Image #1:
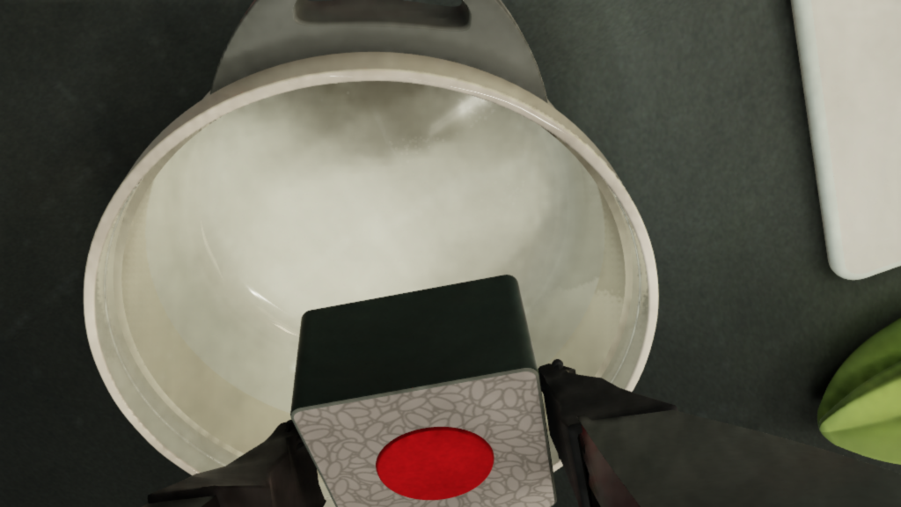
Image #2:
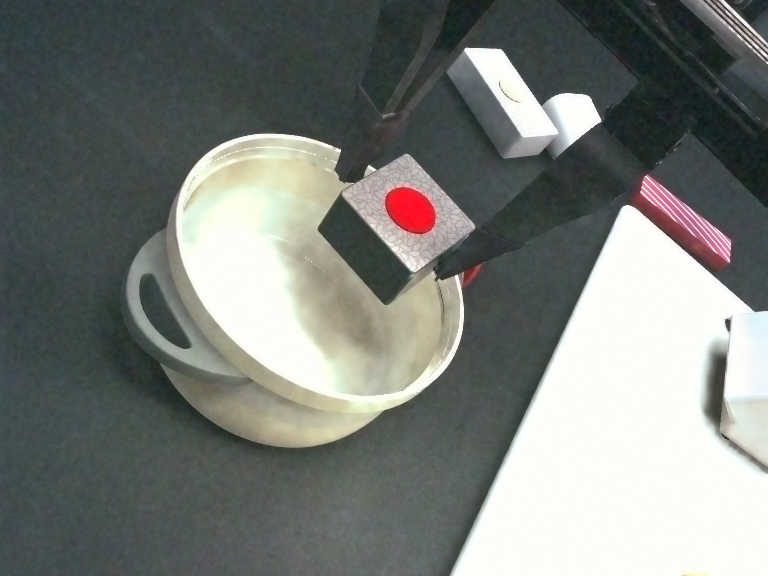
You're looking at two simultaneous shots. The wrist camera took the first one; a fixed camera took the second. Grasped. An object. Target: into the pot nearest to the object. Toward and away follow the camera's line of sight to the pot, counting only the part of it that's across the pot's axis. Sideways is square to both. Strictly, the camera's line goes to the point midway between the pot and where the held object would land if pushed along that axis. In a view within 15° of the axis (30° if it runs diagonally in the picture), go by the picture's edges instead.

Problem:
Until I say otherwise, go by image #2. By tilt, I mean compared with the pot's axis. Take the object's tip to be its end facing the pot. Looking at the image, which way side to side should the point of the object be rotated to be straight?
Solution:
Left
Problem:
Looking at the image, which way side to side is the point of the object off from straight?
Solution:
Right
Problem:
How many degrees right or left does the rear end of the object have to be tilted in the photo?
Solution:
2° right.
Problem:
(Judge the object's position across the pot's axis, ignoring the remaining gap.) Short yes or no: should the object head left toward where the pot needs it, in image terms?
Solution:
Yes
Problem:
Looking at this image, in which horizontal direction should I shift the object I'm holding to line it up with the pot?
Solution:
To the left.
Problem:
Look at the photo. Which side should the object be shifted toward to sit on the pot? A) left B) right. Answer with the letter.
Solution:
A
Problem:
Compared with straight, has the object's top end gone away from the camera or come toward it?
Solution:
Toward
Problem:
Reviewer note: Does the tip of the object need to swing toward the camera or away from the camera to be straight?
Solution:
The tip needs to swing 6° toward the camera.
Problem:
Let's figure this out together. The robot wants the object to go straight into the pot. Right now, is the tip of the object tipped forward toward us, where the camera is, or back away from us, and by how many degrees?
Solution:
Back away from us, 6 degrees.
